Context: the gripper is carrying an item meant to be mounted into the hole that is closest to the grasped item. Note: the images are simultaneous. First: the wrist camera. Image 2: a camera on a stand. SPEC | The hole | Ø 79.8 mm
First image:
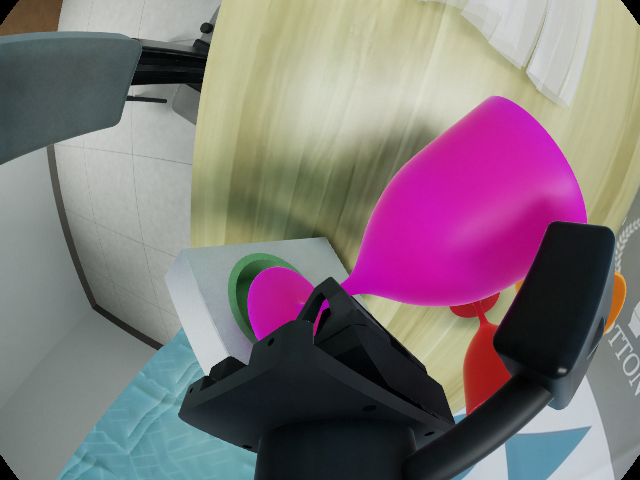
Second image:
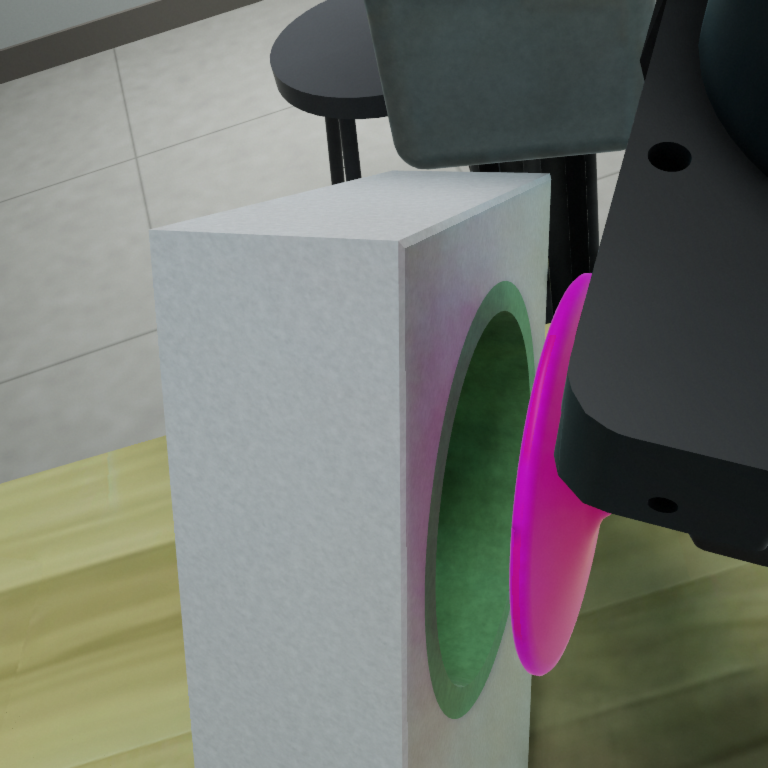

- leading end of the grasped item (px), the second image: x=563, y=471
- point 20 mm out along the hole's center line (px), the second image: x=584, y=508
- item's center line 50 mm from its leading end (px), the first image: x=351, y=286
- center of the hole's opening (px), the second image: x=490, y=496
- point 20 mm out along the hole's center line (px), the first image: x=297, y=292

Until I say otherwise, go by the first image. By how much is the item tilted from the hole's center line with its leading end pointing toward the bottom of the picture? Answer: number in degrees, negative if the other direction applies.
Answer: -3

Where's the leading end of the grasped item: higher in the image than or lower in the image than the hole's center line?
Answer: lower

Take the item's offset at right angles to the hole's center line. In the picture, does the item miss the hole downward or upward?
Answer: It misses downward in the picture.
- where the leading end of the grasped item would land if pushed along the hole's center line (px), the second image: x=473, y=460
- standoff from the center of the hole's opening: 1.8 cm
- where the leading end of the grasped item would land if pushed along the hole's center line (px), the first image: x=278, y=326

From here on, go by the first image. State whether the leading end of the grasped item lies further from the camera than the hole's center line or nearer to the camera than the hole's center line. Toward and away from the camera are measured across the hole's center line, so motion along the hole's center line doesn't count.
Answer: nearer
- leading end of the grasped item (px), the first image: x=293, y=317
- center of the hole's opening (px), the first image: x=281, y=303

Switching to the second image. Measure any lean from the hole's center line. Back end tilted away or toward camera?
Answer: toward

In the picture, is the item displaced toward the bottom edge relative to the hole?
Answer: No

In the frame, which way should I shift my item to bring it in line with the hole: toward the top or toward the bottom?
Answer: bottom
